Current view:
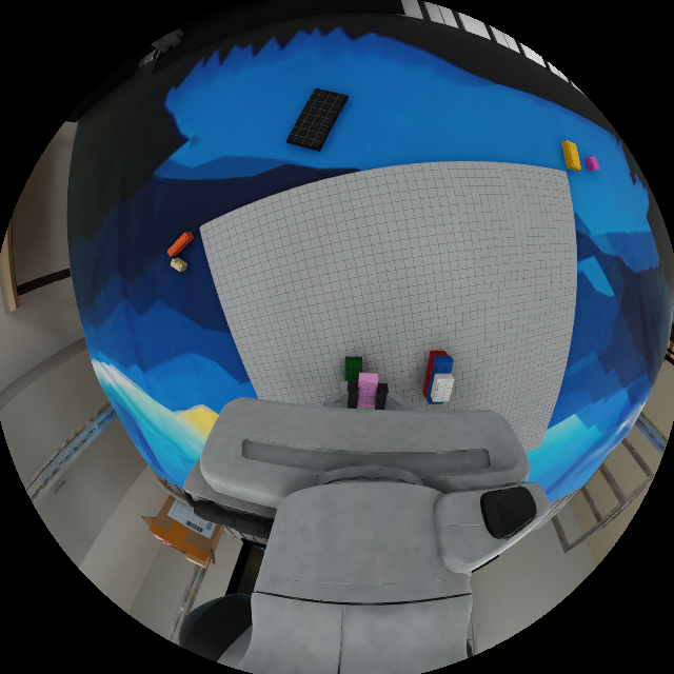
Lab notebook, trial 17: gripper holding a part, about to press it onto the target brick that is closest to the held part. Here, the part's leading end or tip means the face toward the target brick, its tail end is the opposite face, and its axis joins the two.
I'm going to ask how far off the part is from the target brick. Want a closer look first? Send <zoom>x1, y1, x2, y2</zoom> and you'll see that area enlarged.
<zoom>320, 330, 430, 440</zoom>
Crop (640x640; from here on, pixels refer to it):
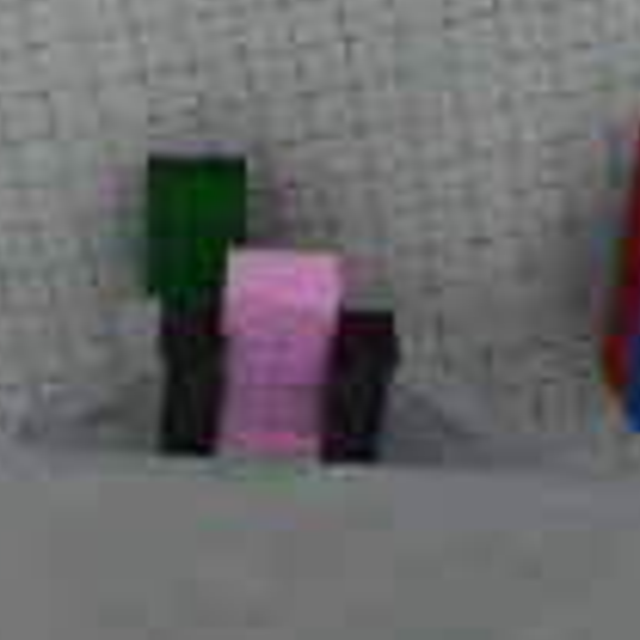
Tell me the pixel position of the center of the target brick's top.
[192, 277]
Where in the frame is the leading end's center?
[272, 332]
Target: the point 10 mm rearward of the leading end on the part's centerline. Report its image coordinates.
[272, 378]
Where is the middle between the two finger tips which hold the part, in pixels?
[272, 336]
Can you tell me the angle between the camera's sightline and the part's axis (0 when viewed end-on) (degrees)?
43°
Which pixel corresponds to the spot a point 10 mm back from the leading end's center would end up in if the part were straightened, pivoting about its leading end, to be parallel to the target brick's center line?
[273, 370]
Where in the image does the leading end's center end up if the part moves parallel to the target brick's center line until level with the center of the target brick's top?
[271, 286]
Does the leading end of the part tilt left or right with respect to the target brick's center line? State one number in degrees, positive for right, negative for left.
0
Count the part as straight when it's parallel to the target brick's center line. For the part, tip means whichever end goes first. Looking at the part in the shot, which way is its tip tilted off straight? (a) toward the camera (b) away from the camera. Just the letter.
a
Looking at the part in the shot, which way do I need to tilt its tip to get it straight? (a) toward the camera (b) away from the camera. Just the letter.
b
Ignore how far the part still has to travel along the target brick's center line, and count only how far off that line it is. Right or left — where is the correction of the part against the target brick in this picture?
Left
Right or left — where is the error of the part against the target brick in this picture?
Right
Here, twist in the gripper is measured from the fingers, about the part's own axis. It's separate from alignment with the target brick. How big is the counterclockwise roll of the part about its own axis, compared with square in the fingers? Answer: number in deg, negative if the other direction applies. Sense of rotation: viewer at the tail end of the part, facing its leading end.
-1
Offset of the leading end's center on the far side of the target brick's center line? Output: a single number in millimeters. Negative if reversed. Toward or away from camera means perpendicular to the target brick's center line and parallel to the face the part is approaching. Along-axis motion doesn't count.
1
